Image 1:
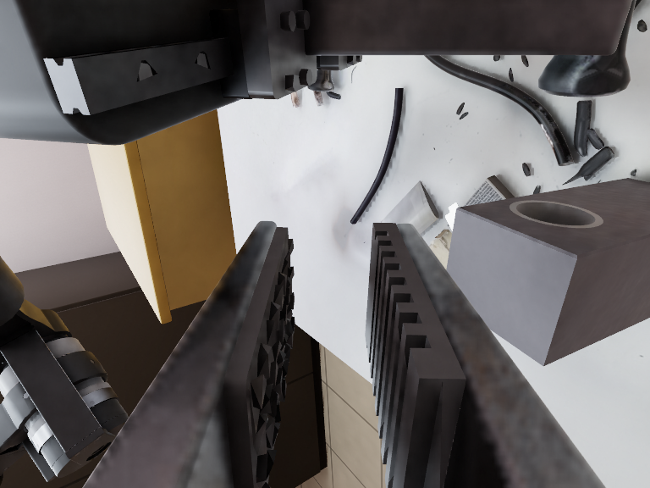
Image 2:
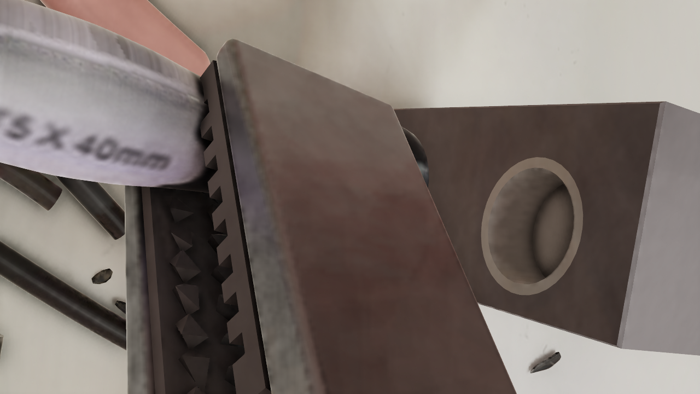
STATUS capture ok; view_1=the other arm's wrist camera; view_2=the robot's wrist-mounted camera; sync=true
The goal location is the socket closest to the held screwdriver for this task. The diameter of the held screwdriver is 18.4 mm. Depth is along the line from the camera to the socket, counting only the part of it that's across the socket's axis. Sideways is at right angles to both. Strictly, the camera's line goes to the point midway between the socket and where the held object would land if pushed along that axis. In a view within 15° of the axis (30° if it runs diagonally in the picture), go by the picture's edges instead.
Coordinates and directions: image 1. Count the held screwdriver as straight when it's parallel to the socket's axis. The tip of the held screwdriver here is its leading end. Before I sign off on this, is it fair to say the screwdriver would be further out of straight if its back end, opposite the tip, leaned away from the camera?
No
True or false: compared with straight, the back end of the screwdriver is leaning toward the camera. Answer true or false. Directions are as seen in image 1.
true
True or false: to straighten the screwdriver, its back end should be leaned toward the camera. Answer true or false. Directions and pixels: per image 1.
false
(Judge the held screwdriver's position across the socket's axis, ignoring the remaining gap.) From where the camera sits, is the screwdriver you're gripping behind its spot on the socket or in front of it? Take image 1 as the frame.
In front
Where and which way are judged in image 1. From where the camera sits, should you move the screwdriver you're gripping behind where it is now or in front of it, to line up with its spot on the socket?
Behind
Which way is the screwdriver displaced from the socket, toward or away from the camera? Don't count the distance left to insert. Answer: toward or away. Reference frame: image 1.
toward
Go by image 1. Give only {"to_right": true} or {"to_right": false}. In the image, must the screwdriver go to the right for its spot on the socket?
{"to_right": true}
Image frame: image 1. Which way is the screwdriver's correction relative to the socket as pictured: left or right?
Right
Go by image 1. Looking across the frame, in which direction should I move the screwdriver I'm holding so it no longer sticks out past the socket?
To the right.
